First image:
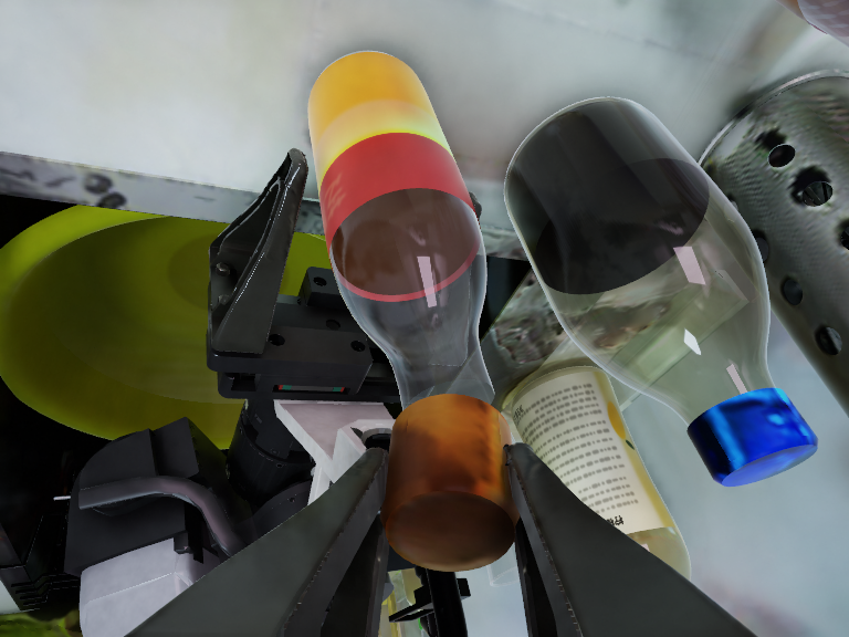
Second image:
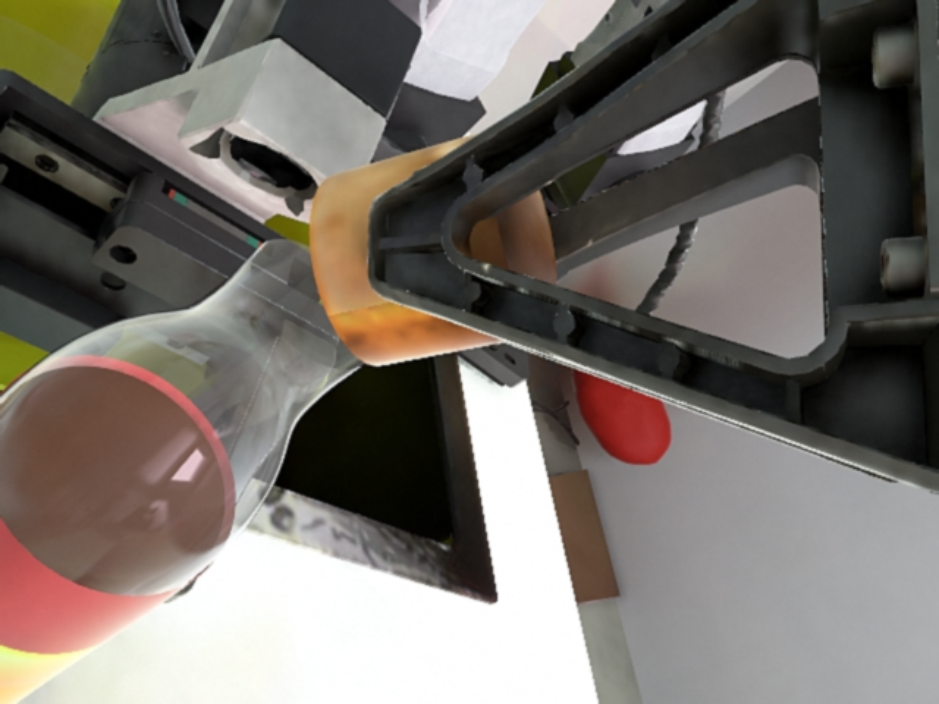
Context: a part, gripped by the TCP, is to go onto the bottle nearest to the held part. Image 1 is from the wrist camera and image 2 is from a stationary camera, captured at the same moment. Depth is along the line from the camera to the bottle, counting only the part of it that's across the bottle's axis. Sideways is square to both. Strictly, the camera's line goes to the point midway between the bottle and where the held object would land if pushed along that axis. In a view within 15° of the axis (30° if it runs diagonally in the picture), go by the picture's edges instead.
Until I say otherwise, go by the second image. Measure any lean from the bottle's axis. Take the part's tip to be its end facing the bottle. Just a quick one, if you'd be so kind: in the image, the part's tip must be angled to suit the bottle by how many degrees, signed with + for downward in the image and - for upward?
+24°

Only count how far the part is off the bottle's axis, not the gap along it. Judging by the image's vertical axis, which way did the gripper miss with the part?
Down

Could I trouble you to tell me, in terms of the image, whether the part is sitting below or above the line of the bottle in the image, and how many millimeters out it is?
Below, 1.0 mm

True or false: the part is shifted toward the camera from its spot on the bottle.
False

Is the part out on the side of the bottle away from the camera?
Yes

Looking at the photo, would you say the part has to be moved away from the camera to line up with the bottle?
No
